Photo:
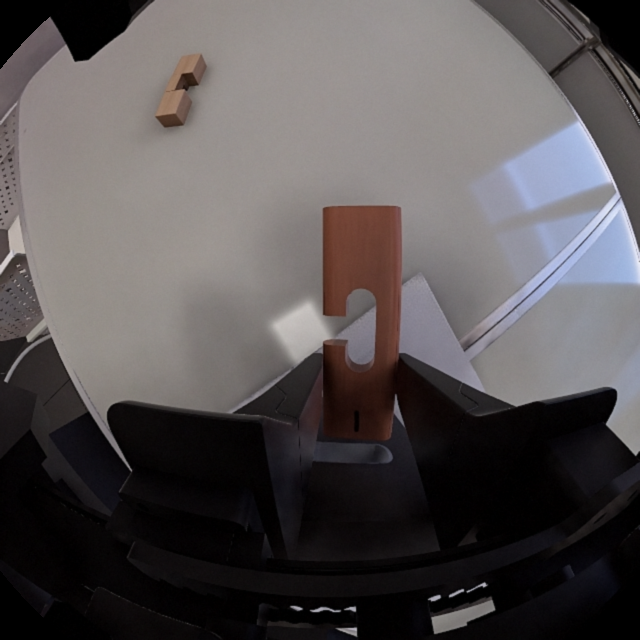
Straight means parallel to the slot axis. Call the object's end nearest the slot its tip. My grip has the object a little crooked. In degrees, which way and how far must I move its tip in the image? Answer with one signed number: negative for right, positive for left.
5.2°
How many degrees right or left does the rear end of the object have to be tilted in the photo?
5.2° right.
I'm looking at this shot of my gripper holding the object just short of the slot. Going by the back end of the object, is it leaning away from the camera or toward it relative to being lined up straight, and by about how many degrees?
Toward the camera, 6.0°
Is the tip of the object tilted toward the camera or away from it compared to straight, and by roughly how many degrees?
Away from the camera, 6.0°
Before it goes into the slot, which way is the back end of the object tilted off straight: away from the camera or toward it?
The back end is tilted 6.0° toward the camera.
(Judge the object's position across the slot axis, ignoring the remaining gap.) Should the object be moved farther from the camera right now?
No
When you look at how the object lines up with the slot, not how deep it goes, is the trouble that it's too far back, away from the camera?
Yes
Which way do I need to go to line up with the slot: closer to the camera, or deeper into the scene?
Closer to the camera.
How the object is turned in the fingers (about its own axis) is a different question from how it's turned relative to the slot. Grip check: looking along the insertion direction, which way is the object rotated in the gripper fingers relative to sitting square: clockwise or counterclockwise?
Clockwise
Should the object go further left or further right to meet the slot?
left
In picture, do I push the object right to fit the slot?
No
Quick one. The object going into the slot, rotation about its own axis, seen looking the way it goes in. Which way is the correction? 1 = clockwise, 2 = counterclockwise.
2
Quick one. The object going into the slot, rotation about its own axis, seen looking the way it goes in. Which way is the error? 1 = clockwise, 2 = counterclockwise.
1
